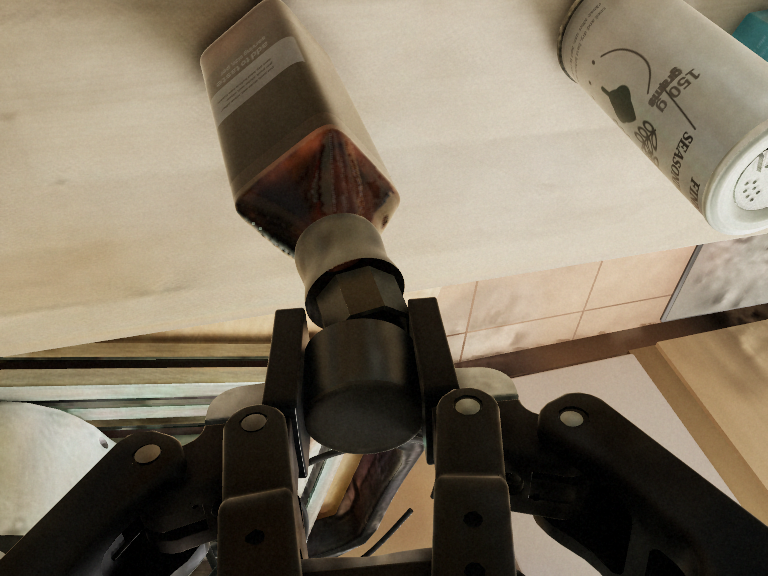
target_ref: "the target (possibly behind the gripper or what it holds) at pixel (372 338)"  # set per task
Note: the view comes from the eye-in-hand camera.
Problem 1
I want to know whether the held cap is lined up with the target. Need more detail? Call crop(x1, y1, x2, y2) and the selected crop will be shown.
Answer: crop(260, 250, 490, 480)
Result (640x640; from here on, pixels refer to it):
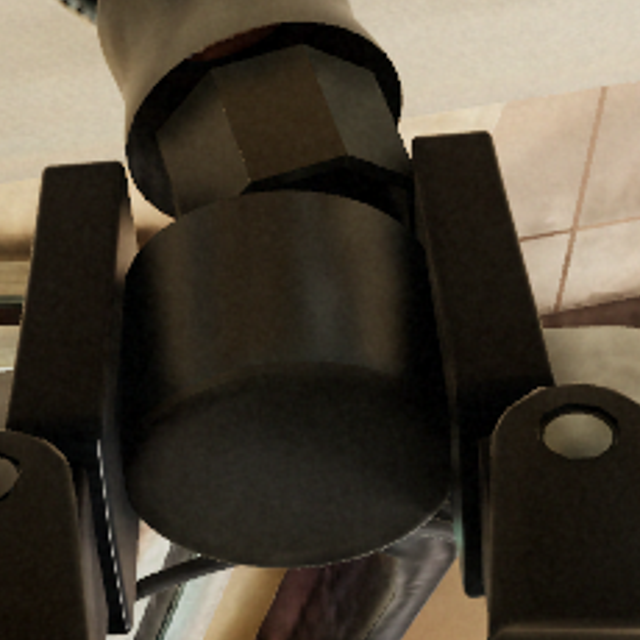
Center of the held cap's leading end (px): (280, 297)
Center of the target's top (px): (311, 245)
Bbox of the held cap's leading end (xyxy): [120, 189, 436, 394]
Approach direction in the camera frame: [-0.28, -0.68, 0.67]
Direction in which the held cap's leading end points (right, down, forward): [-0.07, -0.70, 0.71]
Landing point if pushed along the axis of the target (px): (261, 242)

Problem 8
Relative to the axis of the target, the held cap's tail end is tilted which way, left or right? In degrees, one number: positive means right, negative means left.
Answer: -12

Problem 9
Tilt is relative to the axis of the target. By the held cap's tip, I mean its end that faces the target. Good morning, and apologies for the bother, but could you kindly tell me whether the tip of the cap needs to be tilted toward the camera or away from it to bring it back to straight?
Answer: Toward

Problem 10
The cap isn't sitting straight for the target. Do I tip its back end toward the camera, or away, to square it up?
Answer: Away
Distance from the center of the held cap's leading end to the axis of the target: 5 mm
